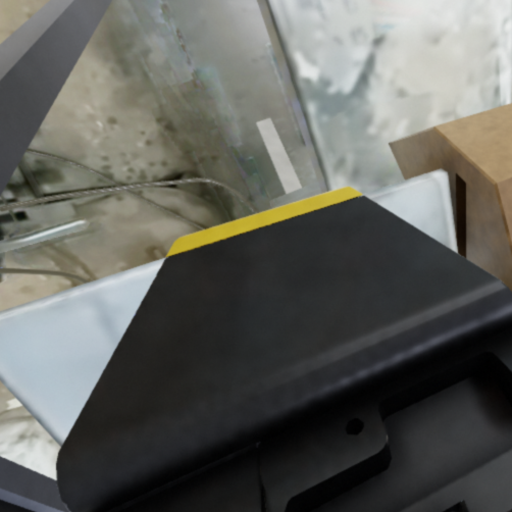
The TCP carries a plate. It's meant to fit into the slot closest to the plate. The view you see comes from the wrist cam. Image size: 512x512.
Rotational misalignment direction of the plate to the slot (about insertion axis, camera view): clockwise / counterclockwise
counterclockwise
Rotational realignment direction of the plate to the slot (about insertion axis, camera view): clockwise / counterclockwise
clockwise
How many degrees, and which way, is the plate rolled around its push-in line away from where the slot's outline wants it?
14° counterclockwise.
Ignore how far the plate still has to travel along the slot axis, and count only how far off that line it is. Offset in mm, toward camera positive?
-3 mm
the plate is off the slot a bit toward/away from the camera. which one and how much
away, 3 mm
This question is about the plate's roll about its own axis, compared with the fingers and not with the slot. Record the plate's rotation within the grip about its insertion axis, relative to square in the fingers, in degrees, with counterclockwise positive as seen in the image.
+17°
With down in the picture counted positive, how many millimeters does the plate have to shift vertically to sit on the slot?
2 mm
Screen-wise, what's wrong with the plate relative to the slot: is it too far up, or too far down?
It's too far up on the screen.
